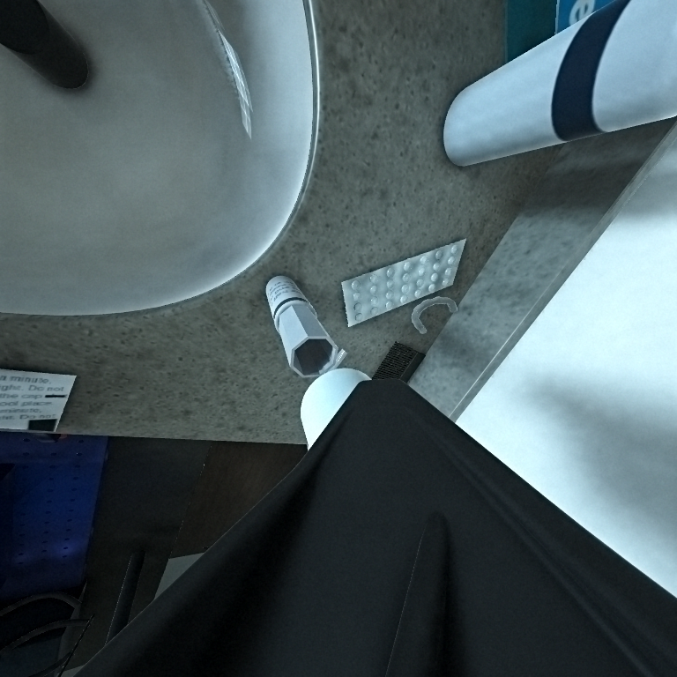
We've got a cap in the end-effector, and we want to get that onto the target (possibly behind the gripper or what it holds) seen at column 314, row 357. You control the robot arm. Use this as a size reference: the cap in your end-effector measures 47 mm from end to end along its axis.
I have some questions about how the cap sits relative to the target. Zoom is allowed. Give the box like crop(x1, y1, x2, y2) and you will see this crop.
crop(250, 320, 400, 470)
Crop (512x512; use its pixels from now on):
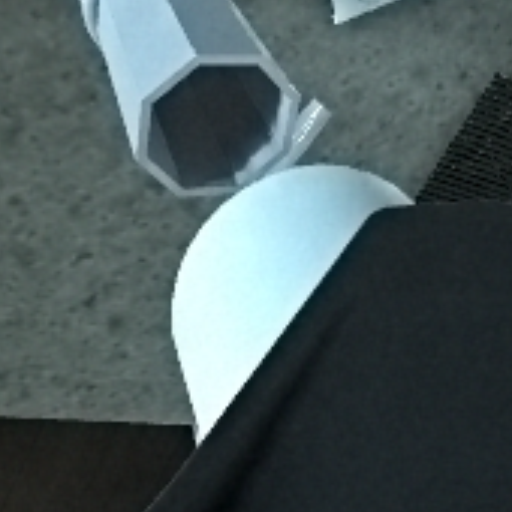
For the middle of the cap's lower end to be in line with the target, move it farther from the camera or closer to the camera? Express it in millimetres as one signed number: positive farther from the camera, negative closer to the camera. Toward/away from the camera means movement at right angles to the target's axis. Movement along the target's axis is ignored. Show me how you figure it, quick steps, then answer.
Leading end at (302, 283), target at (220, 128)
Gap along the axis ≈ 30.2 mm
Pushed straight on, it lands at (230, 140)
Its miss has a component of 15.2 px farther from the camera
Scale that way ≈ 5.7 px/mm
Offset = 15.2 / 5.7 = 2.7 mm
Answer: -2.7
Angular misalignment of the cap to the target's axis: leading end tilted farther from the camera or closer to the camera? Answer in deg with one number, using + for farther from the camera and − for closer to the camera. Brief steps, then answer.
If it were straight, the cap would be seen about 48° from end-on
It's seen about 36° from end-on
Its rear end leans 48 - 36 = 12° closer to the camera, so its leading end points farther from the camera
Answer: 12
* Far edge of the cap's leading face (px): (350, 376)
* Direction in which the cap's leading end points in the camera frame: [-0.32, -0.25, 0.92]
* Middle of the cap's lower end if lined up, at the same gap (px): (290, 271)
